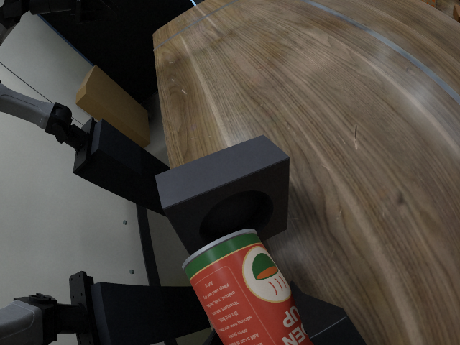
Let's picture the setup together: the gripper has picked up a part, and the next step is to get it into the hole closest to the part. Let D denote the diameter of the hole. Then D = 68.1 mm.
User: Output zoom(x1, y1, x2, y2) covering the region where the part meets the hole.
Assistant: zoom(60, 95, 310, 345)
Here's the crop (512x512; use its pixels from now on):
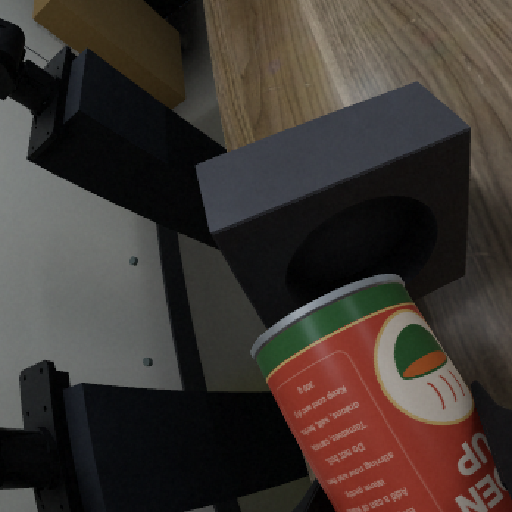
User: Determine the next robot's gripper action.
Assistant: Swing the part's back end 18 degrees closer to the camera, pivoting on its leading end. Move the part 2.4 cm right and 0.6 cm closer to the camera. Then guide it straight in.
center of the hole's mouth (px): (365, 262)
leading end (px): (328, 319)
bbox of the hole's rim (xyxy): [285, 195, 437, 315]
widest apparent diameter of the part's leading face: 168 px
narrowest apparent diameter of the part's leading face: 41 px
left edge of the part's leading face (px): (255, 357)
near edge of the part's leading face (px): (311, 300)
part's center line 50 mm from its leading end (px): (390, 428)
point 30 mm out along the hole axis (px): (398, 317)
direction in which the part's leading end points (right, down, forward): [-0.47, -0.73, 0.50]
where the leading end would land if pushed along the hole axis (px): (316, 295)
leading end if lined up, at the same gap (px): (379, 284)
